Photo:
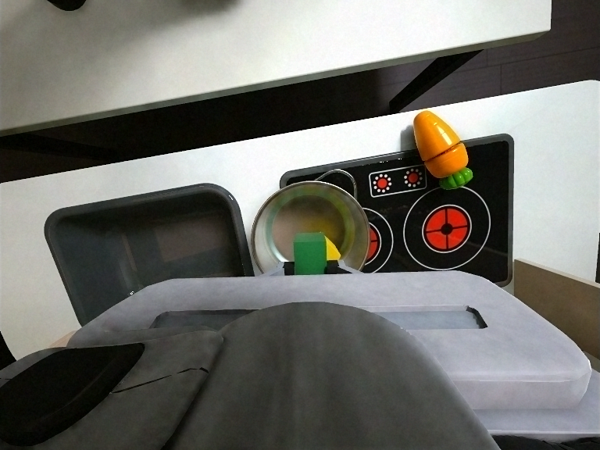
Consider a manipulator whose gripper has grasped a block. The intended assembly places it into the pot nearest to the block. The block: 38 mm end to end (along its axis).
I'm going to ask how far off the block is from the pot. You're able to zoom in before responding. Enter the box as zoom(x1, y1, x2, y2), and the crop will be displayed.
zoom(180, 110, 430, 360)
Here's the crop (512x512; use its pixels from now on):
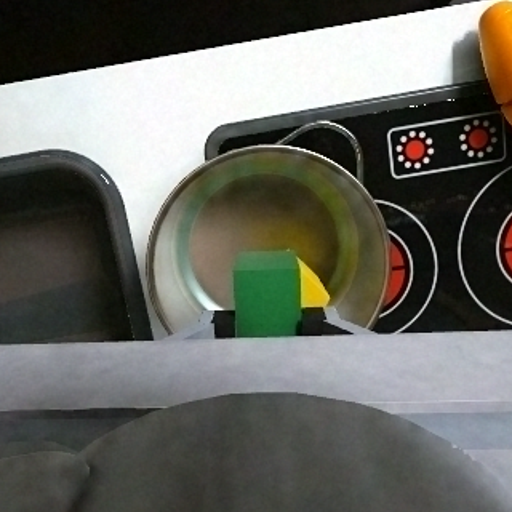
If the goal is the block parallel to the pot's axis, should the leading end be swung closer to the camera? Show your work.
If it were straight, the block would be seen about 18° from end-on
It's seen about 16° from end-on
Its back end leans 18 - 16 = 2° closer to the camera, so its leading end points farther from the camera
=> yes
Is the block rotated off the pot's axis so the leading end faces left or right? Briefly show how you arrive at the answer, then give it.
Leading end at (268, 289)
30 mm back along its center line: (268, 309)
If it were straight, that would be at (272, 311)
The difference has a component of 3.5 px left
At about 2.44 px/mm, that's 3.5 / 2.44 = 1.4 mm
Its back end leans asin(1.4 / 30) = 3° that way, so its leading end points right
=> right
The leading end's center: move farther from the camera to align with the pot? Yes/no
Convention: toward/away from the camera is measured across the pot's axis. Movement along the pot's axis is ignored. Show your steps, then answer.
Leading end at (268, 289), pot at (269, 270)
Gap along the axis ≈ 6.6 mm
Pushed straight in, it lands at (267, 285)
Its miss has a component of 13.9 px farther from the camera
Scale that way ≈ 1.97 px/mm
Offset = 13.9 / 1.97 = 7.1 mm
=> no
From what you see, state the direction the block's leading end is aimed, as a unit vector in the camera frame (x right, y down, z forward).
[0.05, -0.16, 0.99]
